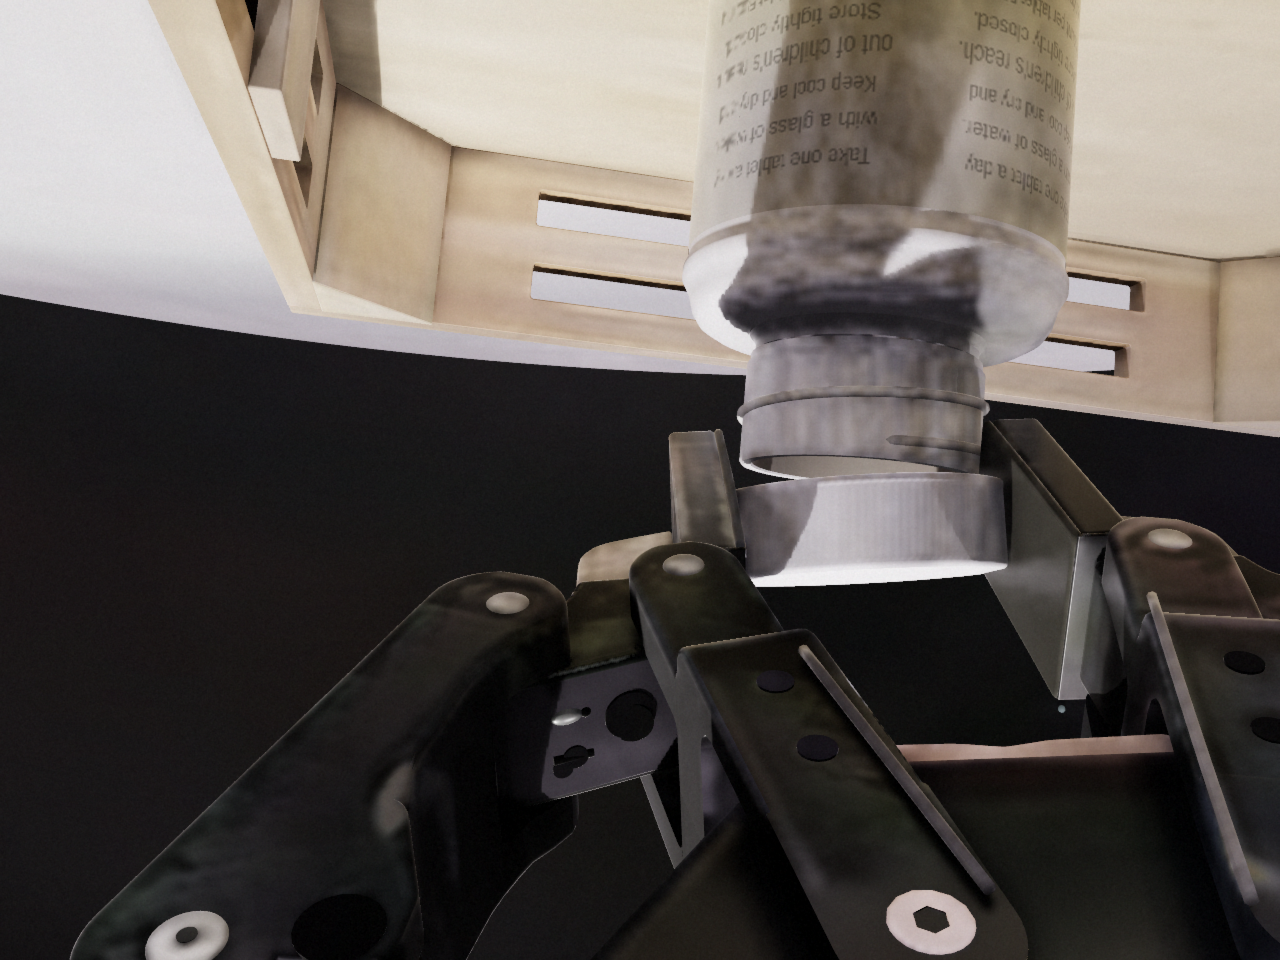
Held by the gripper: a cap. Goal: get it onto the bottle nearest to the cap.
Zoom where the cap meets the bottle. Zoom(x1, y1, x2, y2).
zoom(620, 230, 1130, 740)
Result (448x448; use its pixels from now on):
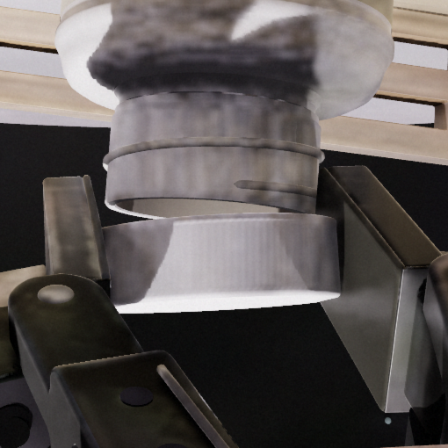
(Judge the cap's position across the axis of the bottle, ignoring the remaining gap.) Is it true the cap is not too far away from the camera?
Yes
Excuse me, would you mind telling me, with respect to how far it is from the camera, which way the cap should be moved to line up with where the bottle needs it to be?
Farther from the camera
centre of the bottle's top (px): (208, 212)
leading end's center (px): (205, 231)
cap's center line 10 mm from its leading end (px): (209, 295)
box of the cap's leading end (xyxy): [76, 212, 339, 246]
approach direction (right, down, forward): [0.09, -0.99, 0.11]
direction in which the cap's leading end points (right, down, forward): [-0.04, -0.99, 0.14]
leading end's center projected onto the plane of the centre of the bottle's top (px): (207, 202)
